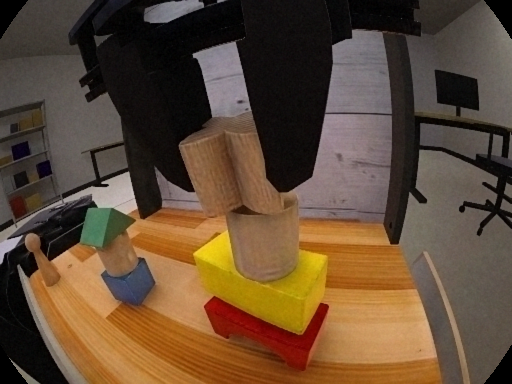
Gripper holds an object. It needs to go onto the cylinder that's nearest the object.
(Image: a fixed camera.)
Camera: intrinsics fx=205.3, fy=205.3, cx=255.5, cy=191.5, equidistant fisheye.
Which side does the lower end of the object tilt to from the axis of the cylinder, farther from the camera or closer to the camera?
Farther
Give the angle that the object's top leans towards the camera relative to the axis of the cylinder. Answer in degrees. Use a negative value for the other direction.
15
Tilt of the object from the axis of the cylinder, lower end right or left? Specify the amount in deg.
5 deg right
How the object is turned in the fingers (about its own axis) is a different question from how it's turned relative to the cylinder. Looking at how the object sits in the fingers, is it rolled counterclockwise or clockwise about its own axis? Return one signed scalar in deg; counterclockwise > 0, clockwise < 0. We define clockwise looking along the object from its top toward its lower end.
10
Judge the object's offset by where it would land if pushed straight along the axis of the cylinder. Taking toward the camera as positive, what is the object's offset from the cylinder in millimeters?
5.9 mm
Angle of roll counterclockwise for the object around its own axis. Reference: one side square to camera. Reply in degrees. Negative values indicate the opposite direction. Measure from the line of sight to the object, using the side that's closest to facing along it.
-12
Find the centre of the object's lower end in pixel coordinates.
x=245, y=191
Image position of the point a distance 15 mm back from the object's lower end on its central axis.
x=236, y=152
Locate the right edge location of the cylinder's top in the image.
x=297, y=194
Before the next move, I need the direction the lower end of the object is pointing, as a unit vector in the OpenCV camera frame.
[0.17, 0.81, 0.57]
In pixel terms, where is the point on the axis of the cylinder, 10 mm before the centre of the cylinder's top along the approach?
x=258, y=173
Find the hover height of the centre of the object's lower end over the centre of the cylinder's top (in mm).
5.3
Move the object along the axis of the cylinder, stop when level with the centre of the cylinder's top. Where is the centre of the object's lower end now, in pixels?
x=247, y=206
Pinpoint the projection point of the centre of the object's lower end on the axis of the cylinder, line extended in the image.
x=259, y=185
